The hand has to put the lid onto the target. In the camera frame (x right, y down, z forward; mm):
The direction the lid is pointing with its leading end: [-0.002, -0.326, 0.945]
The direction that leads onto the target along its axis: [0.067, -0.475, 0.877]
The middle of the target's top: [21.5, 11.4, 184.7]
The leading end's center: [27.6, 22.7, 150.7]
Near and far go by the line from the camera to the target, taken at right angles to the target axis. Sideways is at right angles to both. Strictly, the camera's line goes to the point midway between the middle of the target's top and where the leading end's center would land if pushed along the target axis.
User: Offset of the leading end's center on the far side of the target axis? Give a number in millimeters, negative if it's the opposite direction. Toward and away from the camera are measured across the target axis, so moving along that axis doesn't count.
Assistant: -4.8
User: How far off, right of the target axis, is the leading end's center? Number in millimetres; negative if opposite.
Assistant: 9.3
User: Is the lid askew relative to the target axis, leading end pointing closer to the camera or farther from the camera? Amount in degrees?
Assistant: Farther, 9°
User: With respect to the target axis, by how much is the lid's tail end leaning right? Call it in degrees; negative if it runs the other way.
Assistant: 5
